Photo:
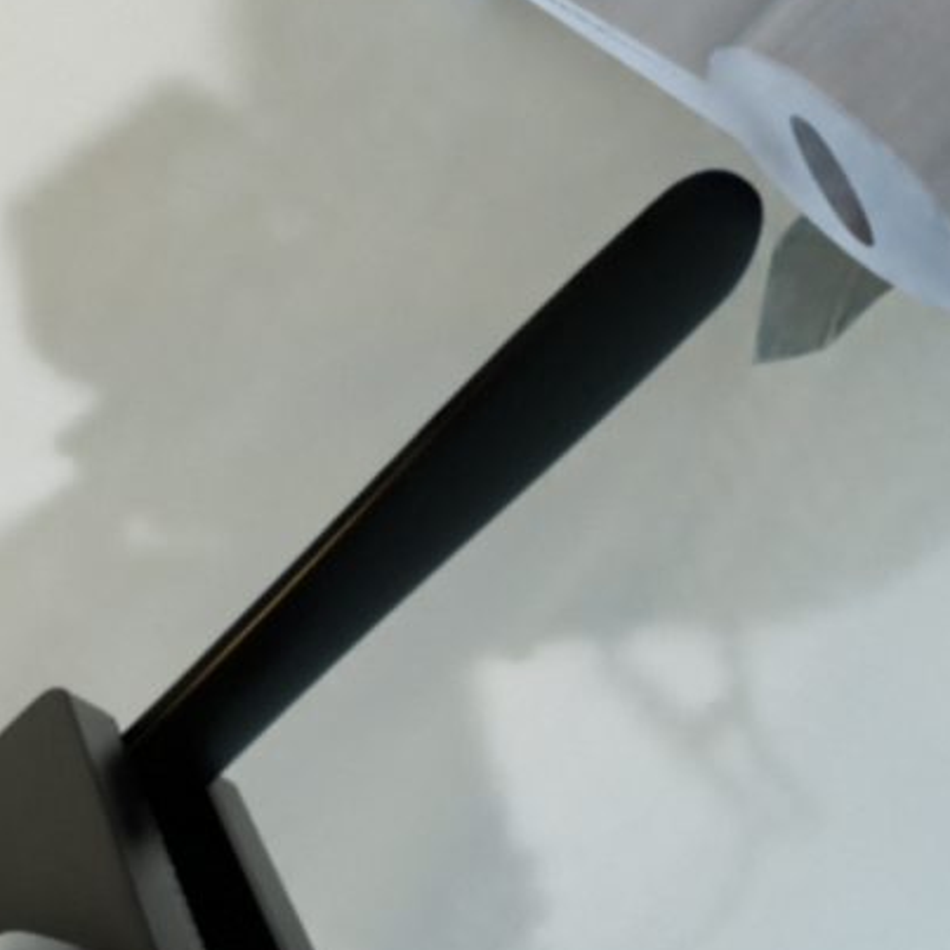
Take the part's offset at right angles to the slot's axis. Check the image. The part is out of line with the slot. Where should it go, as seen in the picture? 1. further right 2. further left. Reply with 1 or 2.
1
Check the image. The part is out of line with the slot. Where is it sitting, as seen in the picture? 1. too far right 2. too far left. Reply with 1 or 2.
2
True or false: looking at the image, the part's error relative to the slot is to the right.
False
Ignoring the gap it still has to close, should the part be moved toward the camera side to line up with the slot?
Yes
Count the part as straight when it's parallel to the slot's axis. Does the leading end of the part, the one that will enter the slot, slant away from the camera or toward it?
away
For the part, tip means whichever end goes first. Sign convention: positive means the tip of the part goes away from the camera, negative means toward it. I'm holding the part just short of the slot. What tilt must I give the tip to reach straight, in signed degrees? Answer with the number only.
-9.1
